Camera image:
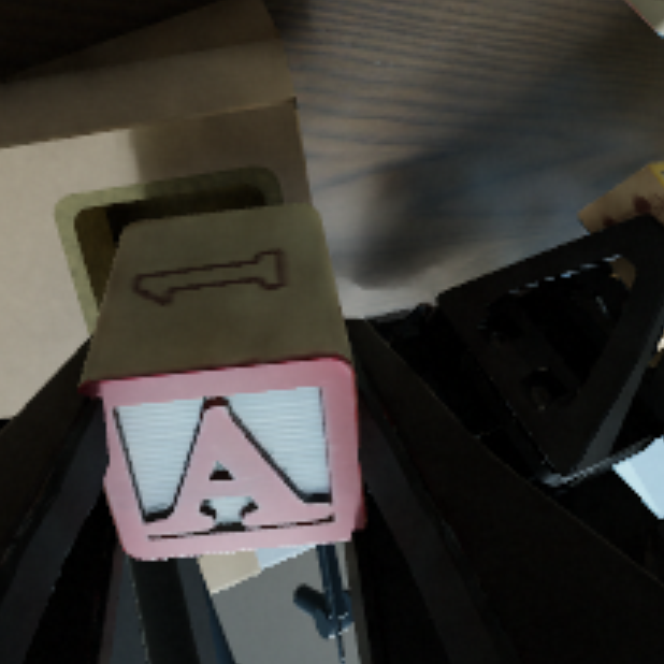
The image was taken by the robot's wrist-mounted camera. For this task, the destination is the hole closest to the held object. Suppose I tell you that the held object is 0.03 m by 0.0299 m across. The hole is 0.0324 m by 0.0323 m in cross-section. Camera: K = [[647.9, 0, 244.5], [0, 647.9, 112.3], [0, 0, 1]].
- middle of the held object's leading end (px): [231, 292]
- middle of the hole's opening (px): [184, 279]
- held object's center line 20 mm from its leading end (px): [230, 395]
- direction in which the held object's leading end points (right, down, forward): [-0.01, -0.40, 0.92]
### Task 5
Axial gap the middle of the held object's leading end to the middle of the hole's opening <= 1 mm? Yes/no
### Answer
no
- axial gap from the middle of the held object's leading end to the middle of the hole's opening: 10 mm
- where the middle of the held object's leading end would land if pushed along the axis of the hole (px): [232, 258]
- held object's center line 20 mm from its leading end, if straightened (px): [228, 386]
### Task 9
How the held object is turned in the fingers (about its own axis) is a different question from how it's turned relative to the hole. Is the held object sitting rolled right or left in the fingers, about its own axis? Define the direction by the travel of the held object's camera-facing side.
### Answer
left
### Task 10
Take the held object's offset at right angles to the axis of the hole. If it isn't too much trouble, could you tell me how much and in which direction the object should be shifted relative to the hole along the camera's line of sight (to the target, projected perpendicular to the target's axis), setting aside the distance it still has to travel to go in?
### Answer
5 mm away from the camera
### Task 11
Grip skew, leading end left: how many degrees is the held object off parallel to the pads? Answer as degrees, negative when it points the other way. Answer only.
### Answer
0
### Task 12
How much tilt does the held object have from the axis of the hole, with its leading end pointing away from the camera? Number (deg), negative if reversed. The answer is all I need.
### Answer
-4
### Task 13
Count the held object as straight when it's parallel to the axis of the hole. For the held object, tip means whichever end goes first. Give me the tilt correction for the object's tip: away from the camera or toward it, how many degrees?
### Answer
Away from the camera, 4°
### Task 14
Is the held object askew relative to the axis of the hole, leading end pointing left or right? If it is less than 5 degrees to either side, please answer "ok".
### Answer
ok
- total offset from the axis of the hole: 9 mm
